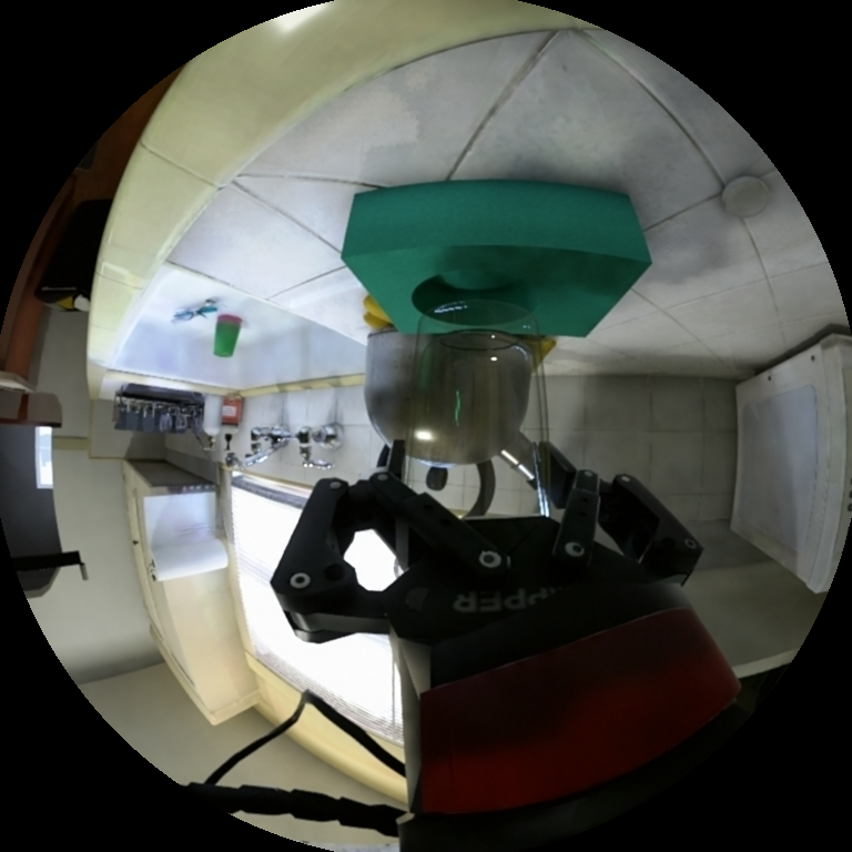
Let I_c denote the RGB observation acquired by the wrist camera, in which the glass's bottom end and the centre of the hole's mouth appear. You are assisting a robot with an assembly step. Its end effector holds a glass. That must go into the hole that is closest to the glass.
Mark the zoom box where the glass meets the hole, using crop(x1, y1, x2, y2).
crop(310, 180, 690, 560)
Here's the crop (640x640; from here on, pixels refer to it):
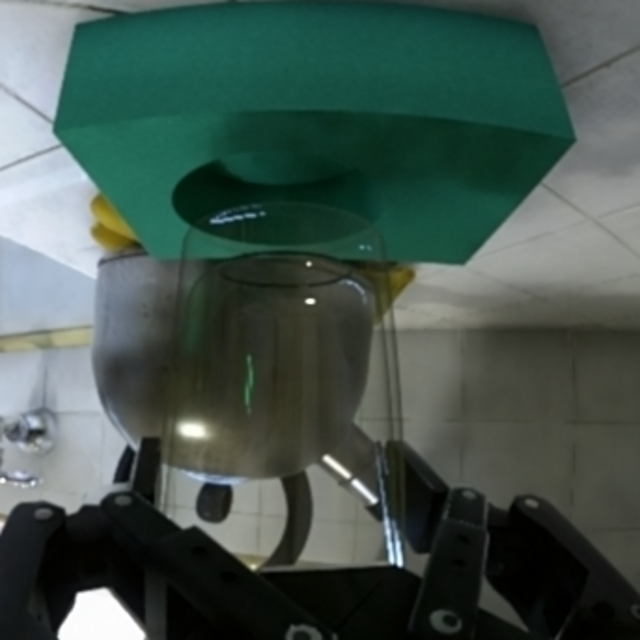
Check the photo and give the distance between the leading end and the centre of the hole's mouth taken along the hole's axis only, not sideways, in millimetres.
12
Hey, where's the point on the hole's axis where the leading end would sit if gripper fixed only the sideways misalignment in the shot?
(278, 238)
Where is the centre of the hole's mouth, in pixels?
(278, 206)
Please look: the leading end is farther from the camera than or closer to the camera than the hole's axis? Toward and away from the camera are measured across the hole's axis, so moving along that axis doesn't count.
Closer
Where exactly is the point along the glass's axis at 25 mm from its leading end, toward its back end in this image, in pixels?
(284, 310)
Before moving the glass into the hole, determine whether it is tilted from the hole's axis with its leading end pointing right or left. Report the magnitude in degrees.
0.8° left
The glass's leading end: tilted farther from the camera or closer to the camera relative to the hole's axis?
Closer
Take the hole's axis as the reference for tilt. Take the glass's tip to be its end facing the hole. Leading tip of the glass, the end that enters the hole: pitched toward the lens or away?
Toward the lens
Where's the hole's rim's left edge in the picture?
(173, 208)
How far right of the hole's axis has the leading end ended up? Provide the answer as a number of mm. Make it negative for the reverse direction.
+1
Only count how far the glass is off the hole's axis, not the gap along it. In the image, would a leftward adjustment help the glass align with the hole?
Yes
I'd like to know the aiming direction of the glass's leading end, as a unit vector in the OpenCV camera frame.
[0.02, -1.00, -0.03]
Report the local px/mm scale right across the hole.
3.0
